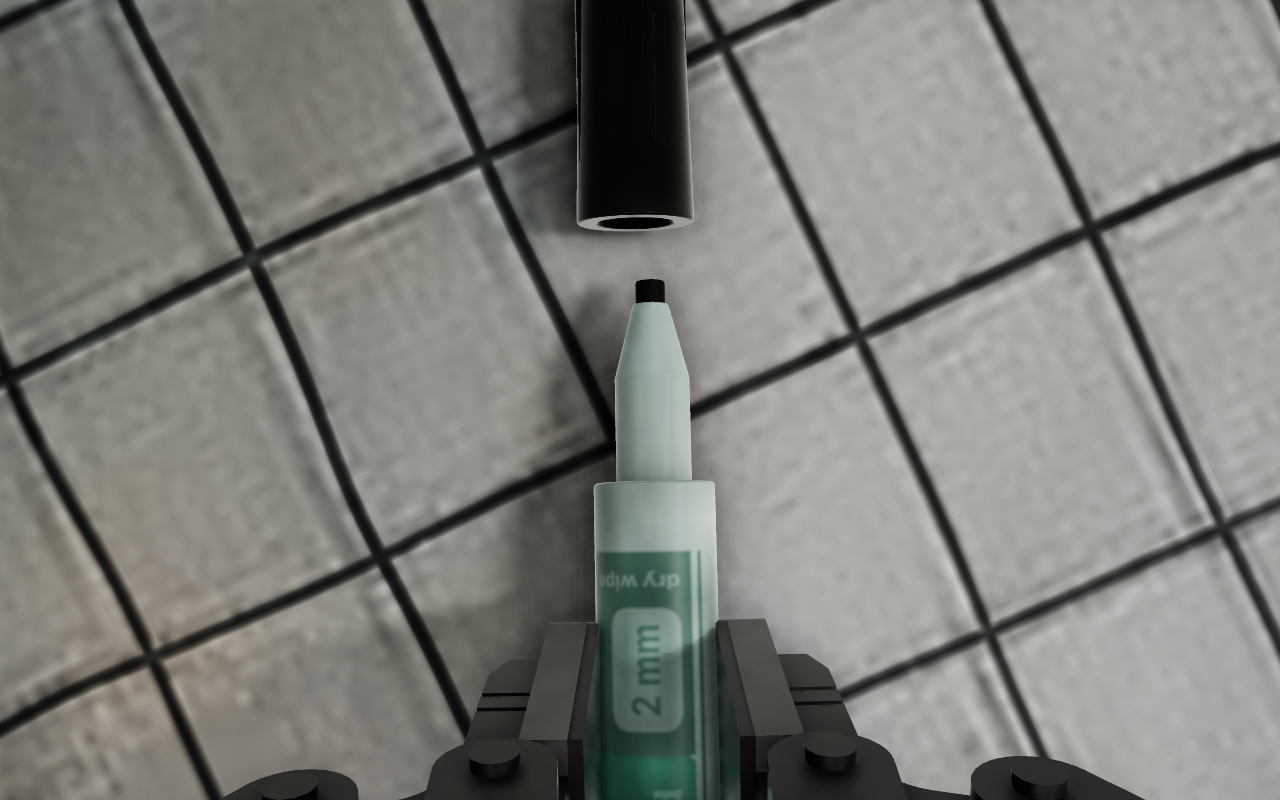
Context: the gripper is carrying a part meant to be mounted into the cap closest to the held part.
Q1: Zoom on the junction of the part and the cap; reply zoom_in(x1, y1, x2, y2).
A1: zoom_in(480, 160, 870, 550)
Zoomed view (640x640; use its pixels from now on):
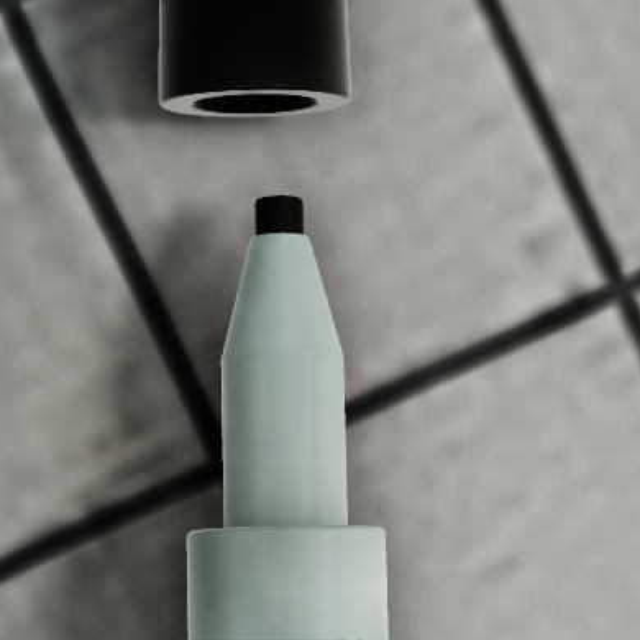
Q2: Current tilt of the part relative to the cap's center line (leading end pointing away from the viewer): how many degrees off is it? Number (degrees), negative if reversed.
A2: 7
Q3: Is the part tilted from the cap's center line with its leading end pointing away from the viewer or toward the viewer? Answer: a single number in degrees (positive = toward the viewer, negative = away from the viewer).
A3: -7
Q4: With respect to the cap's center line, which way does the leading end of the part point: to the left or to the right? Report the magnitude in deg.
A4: 0°
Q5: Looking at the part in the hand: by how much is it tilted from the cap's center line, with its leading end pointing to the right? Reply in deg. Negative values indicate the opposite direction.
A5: 0
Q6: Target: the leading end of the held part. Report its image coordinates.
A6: (279, 200)
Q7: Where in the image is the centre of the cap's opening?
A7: (255, 104)
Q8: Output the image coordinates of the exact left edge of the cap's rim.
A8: (193, 105)
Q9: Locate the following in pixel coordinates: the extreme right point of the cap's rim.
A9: (317, 102)
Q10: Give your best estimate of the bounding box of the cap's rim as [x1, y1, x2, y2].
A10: [193, 94, 316, 112]
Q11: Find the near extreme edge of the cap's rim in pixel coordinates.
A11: (254, 94)
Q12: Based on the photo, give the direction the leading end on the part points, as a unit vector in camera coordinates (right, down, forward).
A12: [-0.02, -0.99, 0.11]
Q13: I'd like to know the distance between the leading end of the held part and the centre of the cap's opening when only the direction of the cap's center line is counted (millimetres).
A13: 8 mm
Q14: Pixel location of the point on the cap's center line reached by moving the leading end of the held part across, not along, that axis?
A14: (257, 200)
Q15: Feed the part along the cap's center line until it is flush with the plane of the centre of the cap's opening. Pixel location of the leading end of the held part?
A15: (276, 103)
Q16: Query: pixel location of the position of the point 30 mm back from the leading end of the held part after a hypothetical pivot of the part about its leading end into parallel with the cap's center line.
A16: (286, 563)
